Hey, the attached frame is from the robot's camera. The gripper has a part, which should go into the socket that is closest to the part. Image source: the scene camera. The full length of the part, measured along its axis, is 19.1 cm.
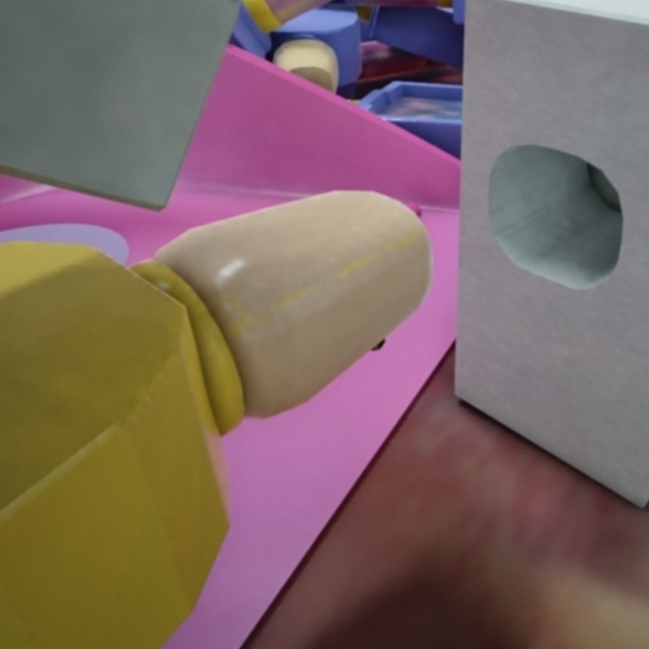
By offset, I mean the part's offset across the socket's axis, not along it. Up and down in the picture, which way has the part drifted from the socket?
Up
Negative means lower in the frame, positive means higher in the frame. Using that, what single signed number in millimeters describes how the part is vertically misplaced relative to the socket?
+8.3 mm
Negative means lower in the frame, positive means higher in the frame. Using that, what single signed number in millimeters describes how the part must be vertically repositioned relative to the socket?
-8.3 mm
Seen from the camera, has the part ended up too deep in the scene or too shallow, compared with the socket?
Too deep
